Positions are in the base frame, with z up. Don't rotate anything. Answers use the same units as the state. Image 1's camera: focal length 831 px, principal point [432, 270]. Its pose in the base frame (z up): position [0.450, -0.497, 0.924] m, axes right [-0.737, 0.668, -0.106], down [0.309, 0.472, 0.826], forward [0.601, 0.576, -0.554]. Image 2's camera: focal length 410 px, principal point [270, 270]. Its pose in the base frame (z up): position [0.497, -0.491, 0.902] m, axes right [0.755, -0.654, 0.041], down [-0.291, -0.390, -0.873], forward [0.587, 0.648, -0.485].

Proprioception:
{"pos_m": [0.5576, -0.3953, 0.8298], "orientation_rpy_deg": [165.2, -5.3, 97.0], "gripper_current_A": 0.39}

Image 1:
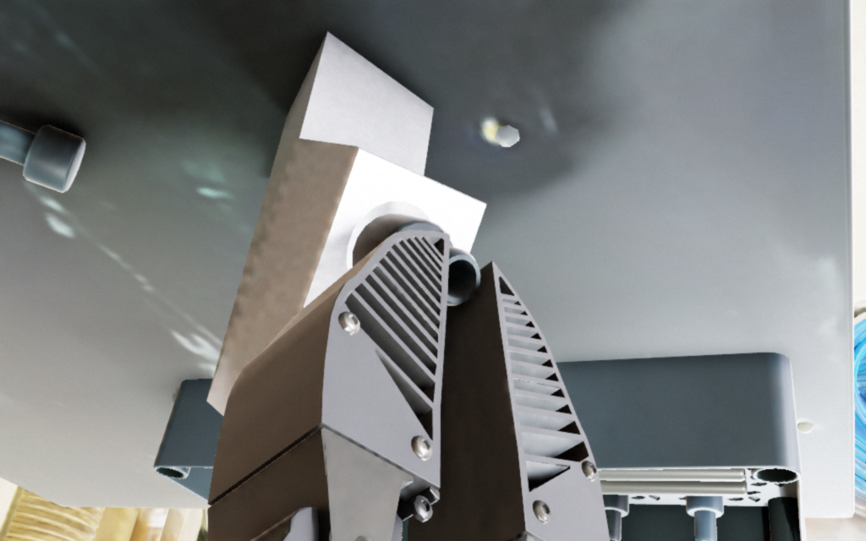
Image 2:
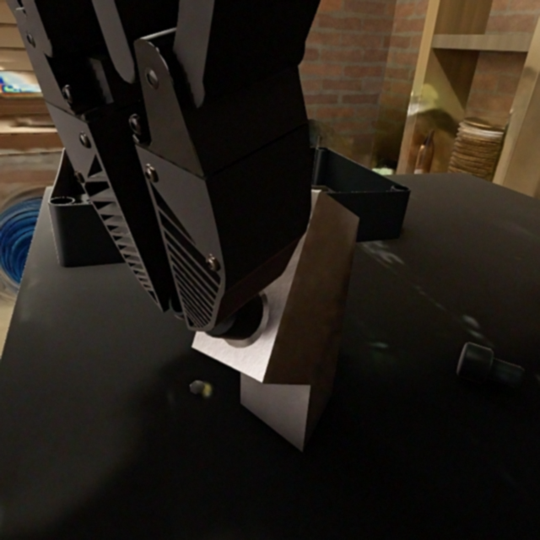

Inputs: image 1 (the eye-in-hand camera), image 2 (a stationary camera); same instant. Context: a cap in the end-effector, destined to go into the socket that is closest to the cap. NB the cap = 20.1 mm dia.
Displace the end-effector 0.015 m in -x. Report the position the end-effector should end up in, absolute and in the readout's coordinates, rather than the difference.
[0.5426, -0.3953, 0.8298]
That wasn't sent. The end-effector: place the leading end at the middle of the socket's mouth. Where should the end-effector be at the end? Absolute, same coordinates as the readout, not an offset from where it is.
[0.5604, -0.3920, 0.8261]
